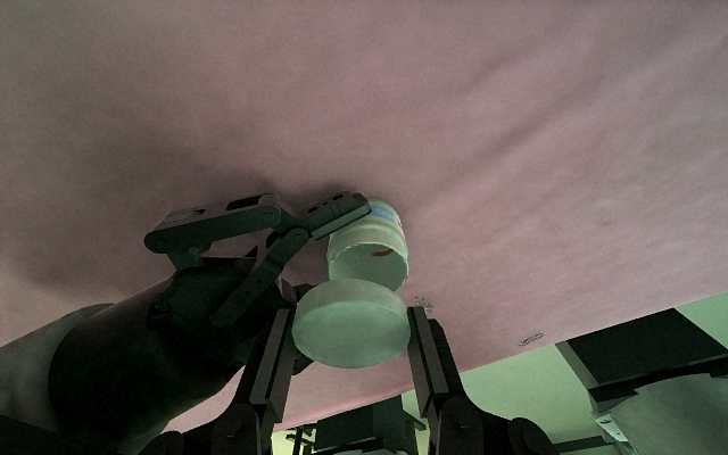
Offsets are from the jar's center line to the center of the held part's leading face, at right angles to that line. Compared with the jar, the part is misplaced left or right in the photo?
Left

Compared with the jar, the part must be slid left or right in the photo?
Right

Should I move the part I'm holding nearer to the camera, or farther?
I should move it nearer.

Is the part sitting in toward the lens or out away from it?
out

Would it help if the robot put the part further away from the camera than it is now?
No
